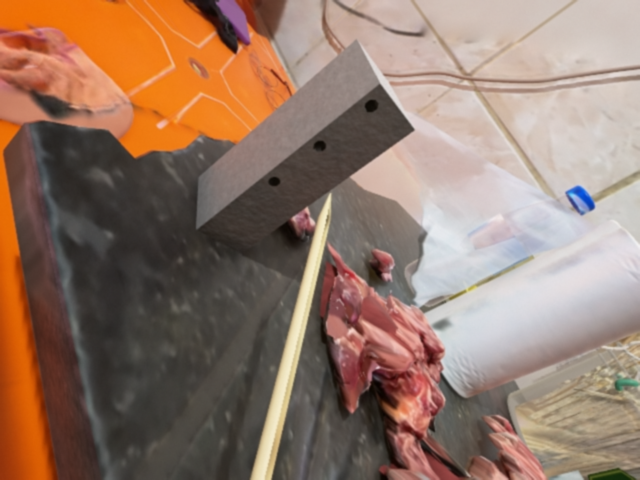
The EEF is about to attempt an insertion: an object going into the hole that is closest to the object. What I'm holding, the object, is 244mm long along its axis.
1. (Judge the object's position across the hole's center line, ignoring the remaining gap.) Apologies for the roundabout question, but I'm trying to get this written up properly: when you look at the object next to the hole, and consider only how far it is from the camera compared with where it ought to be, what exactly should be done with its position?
Move it closer to the camera
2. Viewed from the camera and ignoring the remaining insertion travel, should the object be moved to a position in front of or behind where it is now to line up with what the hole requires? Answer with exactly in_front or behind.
in_front
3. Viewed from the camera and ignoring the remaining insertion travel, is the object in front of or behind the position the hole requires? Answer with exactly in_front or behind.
behind
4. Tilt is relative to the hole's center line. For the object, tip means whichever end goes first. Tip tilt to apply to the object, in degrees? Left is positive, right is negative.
+18°
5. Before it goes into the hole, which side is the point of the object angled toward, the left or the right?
It's angled toward the right.
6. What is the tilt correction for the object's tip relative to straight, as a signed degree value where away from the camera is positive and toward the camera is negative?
-8°
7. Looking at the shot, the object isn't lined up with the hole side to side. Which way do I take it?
Right
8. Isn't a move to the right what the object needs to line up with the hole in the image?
Yes
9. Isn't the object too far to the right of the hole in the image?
No
